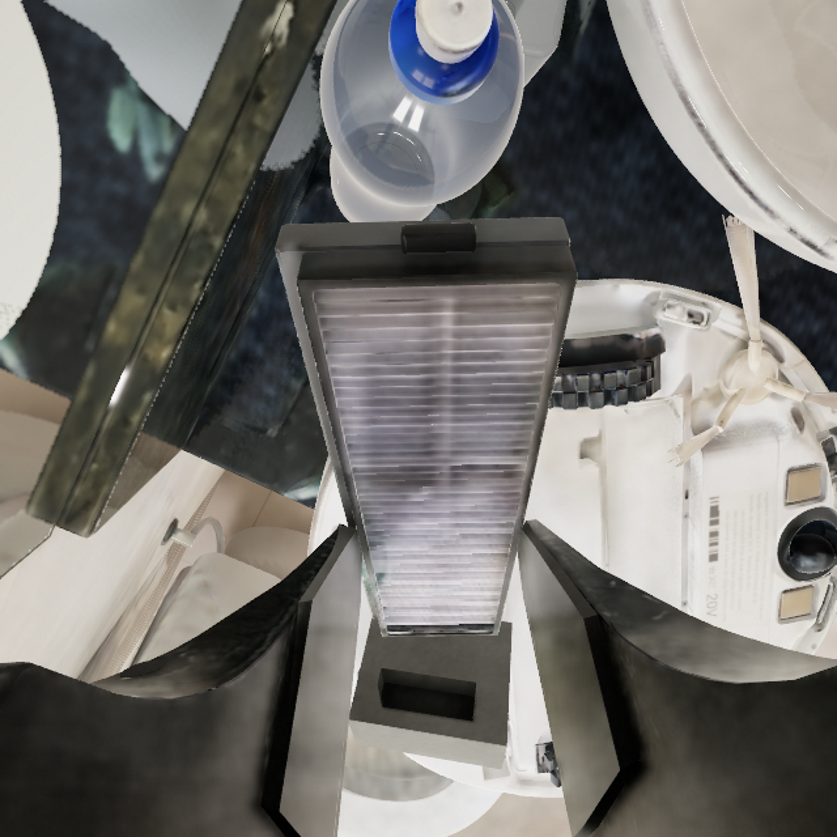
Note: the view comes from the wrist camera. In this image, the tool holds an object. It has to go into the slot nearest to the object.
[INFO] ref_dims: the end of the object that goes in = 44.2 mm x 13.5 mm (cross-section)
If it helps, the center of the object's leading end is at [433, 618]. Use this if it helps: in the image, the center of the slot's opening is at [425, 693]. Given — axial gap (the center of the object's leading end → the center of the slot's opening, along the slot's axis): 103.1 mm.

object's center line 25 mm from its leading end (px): [433, 589]
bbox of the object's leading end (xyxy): [372, 599, 497, 638]
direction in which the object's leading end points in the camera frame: [0.03, 0.65, 0.76]
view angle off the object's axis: 21 deg
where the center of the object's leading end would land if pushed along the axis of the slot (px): [437, 717]

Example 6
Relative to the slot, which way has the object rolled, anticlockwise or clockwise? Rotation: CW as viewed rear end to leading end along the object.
anticlockwise

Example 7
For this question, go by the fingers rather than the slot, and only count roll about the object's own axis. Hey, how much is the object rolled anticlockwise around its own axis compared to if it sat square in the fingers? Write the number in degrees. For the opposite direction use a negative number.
-1

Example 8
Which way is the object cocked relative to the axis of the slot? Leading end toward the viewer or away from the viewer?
away

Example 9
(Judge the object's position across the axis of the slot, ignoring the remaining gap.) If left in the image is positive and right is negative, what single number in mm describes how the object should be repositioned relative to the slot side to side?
+5.3 mm

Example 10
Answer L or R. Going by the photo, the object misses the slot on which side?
R

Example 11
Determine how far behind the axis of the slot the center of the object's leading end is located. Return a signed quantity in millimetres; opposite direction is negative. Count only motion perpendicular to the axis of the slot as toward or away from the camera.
-11.1
